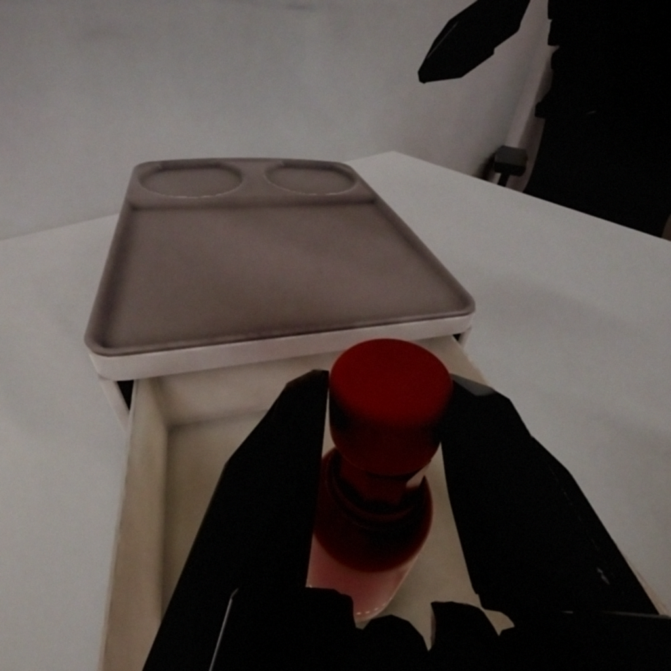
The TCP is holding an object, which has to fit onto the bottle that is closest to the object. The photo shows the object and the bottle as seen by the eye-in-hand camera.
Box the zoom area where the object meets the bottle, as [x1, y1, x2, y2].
[280, 340, 460, 520]
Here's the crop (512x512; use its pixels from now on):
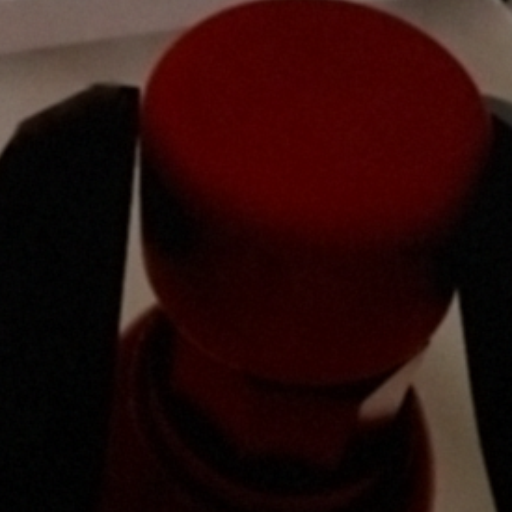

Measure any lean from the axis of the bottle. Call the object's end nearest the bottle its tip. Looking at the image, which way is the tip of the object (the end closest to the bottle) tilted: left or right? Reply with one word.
right

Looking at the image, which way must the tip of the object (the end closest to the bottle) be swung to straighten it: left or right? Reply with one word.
left

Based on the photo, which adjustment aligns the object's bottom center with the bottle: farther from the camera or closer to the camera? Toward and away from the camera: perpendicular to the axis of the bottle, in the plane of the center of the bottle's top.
closer

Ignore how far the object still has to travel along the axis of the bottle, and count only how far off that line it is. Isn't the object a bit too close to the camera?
No
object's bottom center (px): (297, 242)
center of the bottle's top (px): (307, 281)
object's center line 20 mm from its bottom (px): (316, 98)
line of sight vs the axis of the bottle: 36 deg
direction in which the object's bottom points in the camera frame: [0.00, 0.77, 0.64]
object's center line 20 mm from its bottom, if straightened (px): (337, 102)
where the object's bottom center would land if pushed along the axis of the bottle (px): (291, 262)
